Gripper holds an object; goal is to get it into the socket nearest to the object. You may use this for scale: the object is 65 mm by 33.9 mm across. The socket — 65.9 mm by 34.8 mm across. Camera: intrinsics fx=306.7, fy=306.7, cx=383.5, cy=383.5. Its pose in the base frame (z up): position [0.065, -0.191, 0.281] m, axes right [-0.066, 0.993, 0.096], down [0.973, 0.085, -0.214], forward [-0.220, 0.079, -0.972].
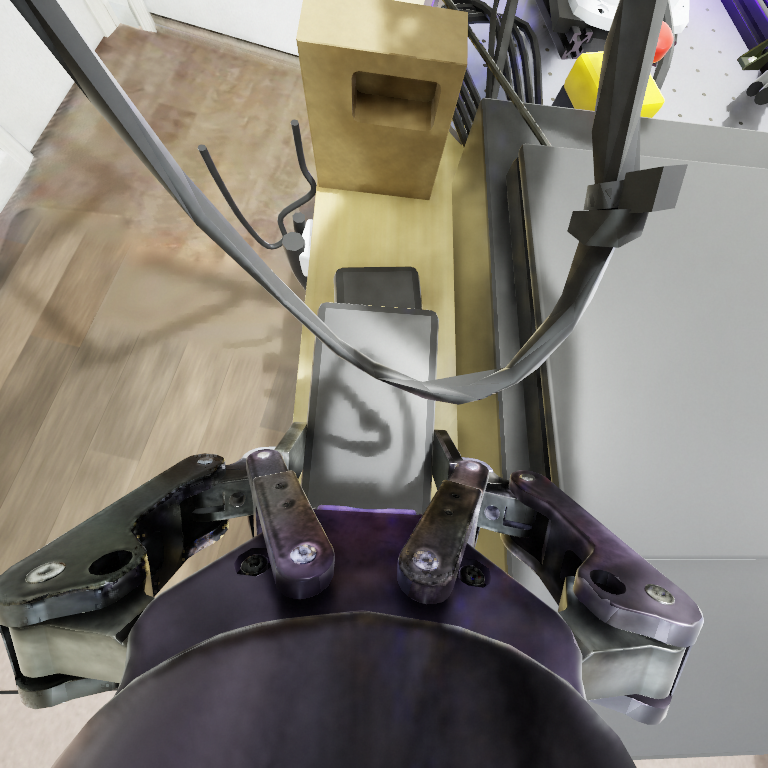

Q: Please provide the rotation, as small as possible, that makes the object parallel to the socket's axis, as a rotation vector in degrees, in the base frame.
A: [0, -5, -1]
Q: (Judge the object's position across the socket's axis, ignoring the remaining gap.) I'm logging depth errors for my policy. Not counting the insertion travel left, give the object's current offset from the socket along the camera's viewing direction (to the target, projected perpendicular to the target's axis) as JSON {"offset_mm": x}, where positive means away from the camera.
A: {"offset_mm": -19.2}
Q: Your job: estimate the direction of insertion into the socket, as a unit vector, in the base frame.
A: [-1.00, 0.00, 0.00]
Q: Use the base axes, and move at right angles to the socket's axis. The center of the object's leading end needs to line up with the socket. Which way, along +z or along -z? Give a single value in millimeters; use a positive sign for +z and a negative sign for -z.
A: -19.2
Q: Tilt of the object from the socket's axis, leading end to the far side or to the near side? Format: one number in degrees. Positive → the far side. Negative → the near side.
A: -5
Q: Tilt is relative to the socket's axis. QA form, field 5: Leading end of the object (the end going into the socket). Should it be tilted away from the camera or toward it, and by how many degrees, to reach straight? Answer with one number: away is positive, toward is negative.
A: 5°
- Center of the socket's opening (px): [394, 103]
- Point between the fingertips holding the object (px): [369, 442]
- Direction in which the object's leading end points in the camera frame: [0.07, -0.99, 0.13]
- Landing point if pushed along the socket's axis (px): [396, 73]
